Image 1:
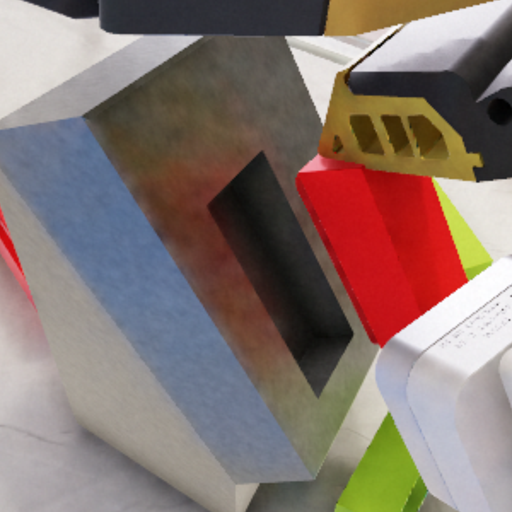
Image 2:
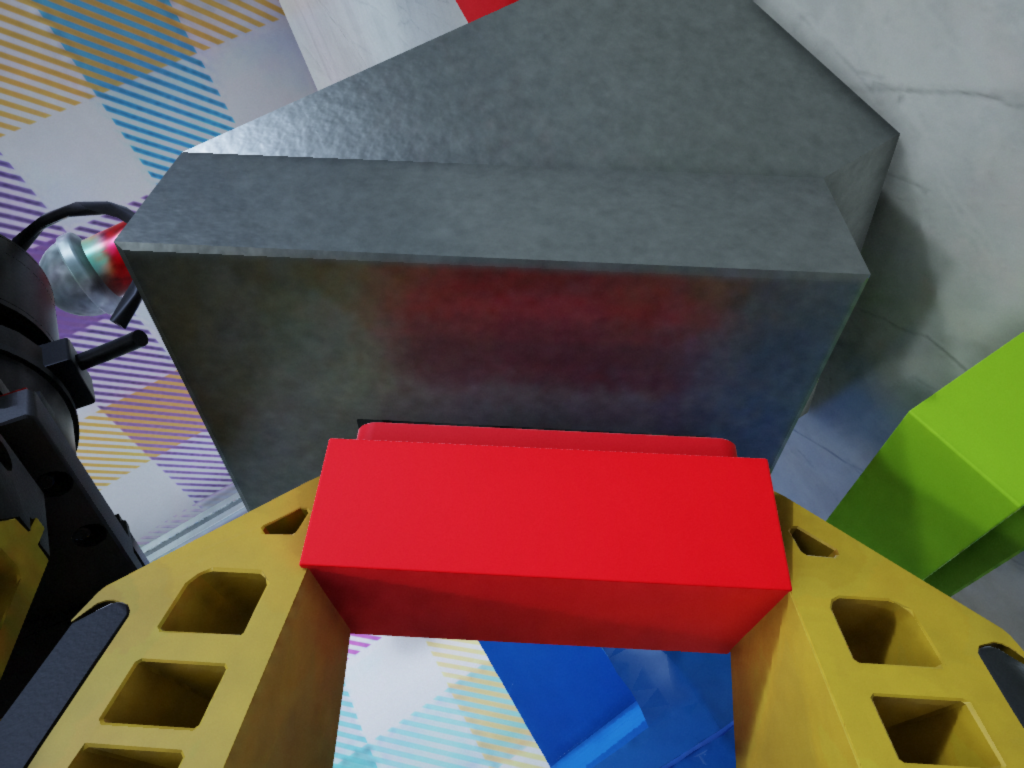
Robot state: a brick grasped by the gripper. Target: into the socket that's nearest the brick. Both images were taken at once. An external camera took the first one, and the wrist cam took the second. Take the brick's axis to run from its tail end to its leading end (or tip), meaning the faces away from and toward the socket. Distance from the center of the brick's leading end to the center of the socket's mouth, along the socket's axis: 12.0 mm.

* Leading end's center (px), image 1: (355, 246)
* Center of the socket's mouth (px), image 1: (291, 279)
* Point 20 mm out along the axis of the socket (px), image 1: (354, 272)
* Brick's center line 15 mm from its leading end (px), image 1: (399, 244)
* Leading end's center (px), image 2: (543, 470)
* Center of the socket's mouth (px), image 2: (527, 478)
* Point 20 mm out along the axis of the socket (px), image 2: (523, 569)
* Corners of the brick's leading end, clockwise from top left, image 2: (355, 419), (740, 437), (700, 513), (381, 497)
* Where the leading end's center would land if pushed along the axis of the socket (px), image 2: (544, 415)
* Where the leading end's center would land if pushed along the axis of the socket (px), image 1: (320, 250)

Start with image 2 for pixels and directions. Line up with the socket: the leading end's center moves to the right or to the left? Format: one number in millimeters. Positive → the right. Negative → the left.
-3

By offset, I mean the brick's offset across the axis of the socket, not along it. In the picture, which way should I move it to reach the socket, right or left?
left

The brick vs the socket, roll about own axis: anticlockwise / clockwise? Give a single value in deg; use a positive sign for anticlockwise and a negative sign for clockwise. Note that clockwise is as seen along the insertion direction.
0

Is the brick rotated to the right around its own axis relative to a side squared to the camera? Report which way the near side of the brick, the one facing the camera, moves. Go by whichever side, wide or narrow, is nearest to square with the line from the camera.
Yes

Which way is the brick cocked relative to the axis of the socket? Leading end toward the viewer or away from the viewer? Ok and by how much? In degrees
7° toward

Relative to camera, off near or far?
Near

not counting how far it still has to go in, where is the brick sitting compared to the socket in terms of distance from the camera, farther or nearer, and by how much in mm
nearer, 20 mm

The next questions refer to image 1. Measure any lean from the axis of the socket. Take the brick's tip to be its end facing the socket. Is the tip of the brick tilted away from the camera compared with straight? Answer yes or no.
yes

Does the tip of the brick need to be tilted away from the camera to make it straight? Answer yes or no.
no
